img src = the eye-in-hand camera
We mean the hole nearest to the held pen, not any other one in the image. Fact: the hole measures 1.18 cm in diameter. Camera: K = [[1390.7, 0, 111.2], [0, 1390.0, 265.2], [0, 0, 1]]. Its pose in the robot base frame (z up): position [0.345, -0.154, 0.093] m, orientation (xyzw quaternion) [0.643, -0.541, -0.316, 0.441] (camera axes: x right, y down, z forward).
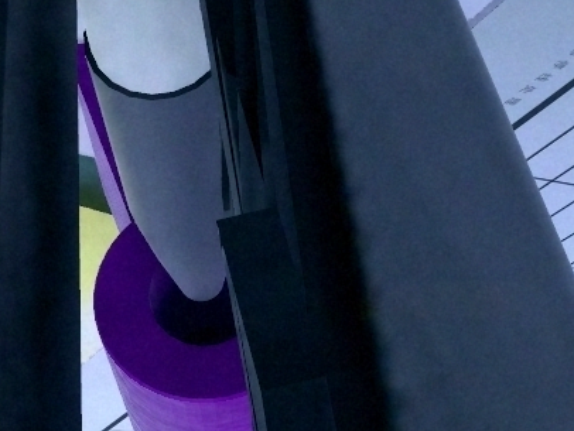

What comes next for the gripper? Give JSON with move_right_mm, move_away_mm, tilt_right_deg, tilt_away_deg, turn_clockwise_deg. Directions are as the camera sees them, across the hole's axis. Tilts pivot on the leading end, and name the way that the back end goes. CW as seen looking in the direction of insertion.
{"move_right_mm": 0.1, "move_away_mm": -0.2, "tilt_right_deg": 0, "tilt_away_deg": 2, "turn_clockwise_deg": 0}
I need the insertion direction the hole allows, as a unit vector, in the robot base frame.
[-0.94, -0.33, 0.00]
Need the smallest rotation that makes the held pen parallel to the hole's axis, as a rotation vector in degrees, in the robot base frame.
[-1, 2, 0]
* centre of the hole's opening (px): (204, 293)
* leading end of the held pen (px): (201, 281)
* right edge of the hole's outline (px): (259, 284)
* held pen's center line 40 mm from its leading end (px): (168, 95)
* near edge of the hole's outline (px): (212, 345)
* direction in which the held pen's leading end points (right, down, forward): [0.13, 0.37, 0.92]
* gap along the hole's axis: 2.7 mm
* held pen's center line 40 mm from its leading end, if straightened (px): (170, 82)
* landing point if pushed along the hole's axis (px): (203, 291)
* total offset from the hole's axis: 0.2 mm
